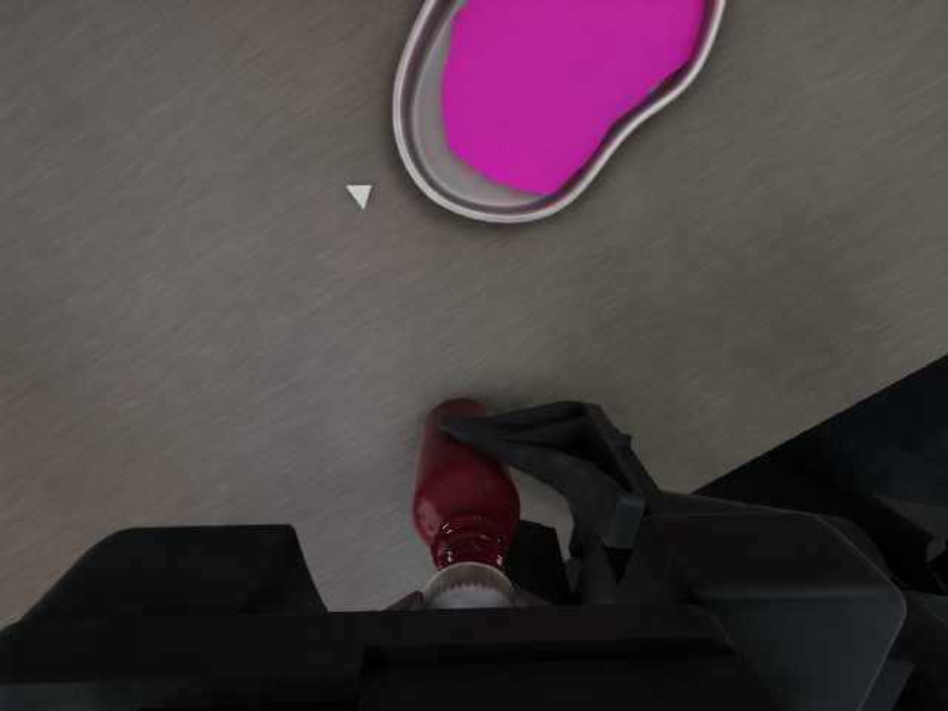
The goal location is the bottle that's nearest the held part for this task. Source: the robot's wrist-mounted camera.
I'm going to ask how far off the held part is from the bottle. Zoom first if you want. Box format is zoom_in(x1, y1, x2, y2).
zoom_in(310, 430, 550, 670)
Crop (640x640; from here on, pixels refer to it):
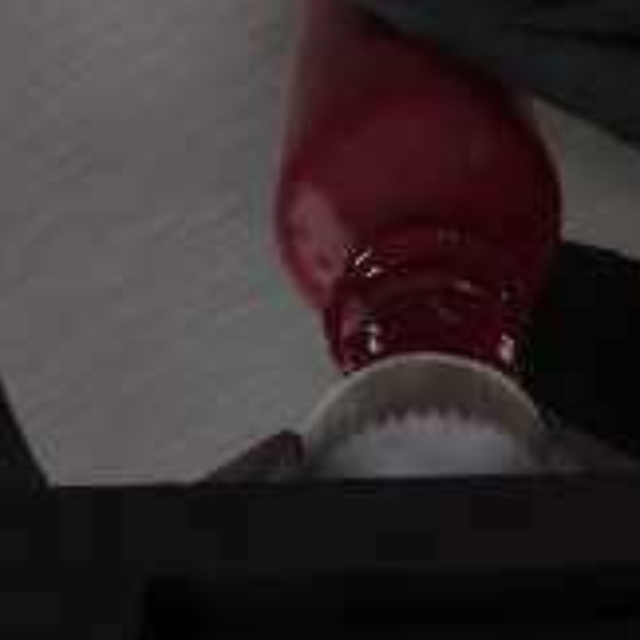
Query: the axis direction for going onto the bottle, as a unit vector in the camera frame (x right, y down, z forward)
[-0.06, -0.26, 0.96]
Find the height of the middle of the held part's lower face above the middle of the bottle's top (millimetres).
25 mm
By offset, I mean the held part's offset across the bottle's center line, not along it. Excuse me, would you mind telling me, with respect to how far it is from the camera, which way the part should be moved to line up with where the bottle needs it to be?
Farther from the camera
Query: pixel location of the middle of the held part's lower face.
x=424, y=458
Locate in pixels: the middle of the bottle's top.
x=433, y=411
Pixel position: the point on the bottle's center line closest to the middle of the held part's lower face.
x=444, y=560
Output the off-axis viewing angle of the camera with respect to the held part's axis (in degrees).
42 degrees
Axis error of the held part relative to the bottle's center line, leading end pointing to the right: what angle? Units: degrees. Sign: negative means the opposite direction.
1
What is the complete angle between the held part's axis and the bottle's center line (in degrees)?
2 degrees
